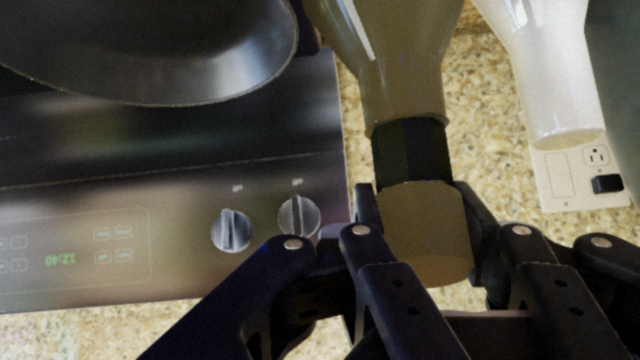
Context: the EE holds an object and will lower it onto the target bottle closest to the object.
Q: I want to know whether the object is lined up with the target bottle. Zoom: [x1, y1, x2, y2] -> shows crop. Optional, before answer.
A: [350, 140, 500, 290]
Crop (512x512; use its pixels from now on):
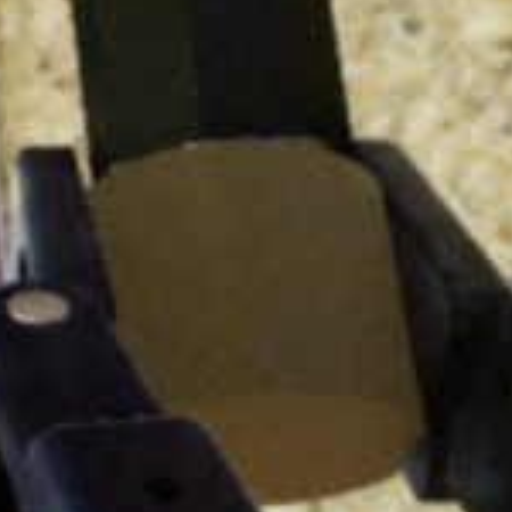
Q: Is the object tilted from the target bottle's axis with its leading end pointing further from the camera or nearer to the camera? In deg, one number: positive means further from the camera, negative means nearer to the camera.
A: 18
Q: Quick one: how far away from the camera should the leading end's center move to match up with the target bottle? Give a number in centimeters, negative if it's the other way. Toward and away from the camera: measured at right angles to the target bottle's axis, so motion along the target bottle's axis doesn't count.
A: -0.06
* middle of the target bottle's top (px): (219, 170)
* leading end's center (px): (220, 216)
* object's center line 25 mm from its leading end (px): (249, 451)
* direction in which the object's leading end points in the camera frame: [0.00, -0.86, 0.52]
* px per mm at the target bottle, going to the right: 10.0
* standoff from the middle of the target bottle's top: 0.46 cm
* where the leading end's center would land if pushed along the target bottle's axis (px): (214, 172)
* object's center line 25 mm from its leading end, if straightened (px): (253, 465)
